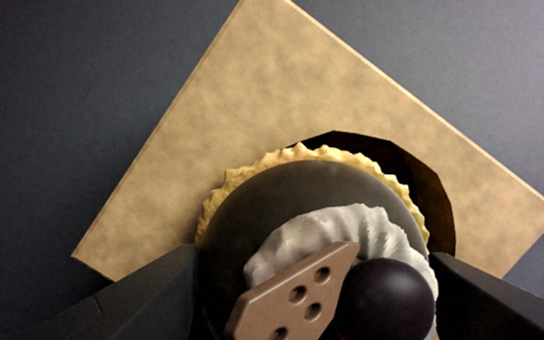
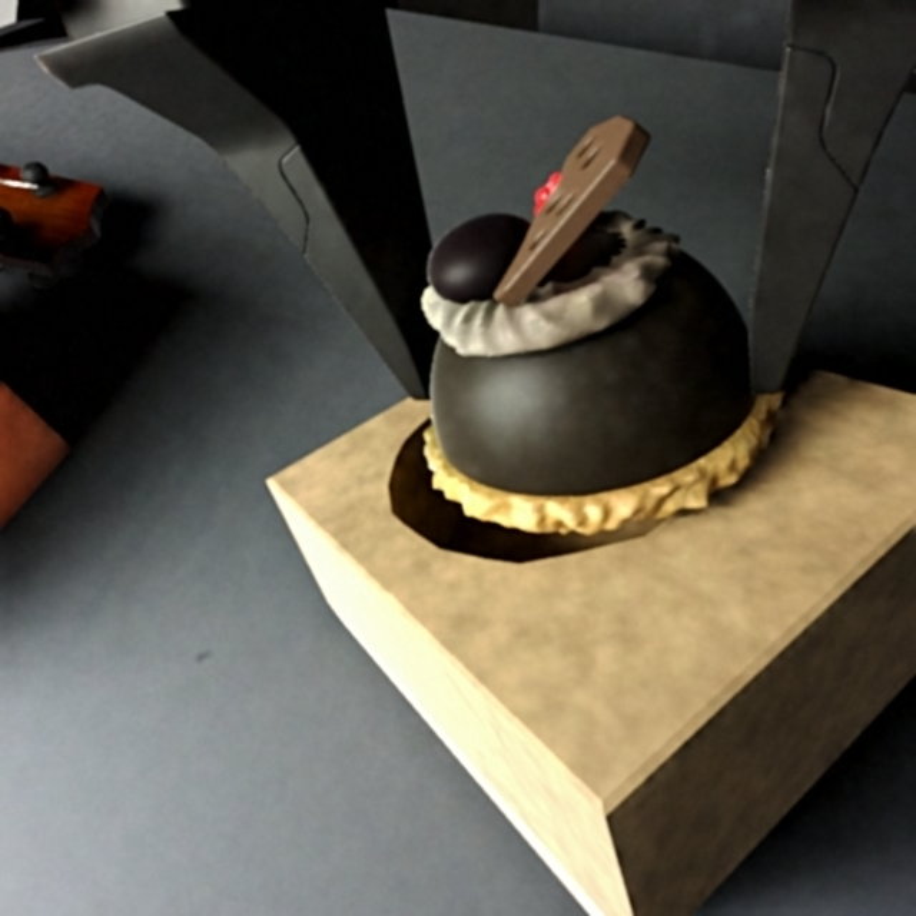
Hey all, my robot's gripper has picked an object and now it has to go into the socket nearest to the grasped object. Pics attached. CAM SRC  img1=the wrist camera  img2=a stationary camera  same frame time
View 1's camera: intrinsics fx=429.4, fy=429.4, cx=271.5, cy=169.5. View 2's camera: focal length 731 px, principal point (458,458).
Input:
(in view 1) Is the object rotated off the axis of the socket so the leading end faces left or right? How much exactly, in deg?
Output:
0°
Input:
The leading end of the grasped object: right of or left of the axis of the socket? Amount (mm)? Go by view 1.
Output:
left, 9.2 mm
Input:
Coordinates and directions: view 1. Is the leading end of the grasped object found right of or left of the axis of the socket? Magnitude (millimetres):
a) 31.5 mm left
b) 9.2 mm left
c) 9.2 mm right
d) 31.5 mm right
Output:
b
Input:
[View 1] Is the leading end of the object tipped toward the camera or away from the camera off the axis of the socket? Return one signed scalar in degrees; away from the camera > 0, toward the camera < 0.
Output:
1
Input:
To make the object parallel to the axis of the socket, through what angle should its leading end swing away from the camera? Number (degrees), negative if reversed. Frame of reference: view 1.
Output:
-1
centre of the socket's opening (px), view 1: (338,247)
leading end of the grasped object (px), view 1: (306,256)
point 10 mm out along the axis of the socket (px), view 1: (344,262)
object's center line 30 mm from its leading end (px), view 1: (320,316)
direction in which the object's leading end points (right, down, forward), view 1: [-0.02, -0.22, 0.97]
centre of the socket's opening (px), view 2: (550,443)
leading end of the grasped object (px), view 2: (596,426)
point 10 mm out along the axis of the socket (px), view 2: (540,400)
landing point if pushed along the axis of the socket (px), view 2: (598,437)
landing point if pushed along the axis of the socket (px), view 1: (305,252)
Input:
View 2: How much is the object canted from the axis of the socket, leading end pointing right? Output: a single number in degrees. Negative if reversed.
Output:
0
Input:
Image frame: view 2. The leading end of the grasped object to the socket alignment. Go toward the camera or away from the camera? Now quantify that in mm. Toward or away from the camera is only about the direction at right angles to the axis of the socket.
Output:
away, 1.4 mm
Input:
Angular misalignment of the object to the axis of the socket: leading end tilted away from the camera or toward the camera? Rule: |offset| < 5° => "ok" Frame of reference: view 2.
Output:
ok
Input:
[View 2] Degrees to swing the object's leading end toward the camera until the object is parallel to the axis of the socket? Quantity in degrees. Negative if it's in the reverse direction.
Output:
1
